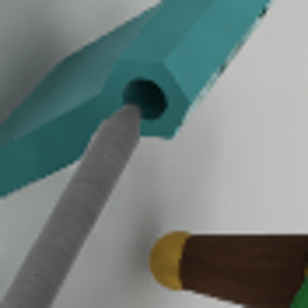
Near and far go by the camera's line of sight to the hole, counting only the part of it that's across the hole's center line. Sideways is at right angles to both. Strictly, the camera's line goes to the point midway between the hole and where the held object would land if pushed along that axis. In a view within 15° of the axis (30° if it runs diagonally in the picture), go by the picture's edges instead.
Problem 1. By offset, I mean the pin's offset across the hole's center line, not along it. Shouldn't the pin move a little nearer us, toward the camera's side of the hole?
No
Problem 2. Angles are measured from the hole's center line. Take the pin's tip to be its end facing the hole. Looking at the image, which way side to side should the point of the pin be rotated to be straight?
Right
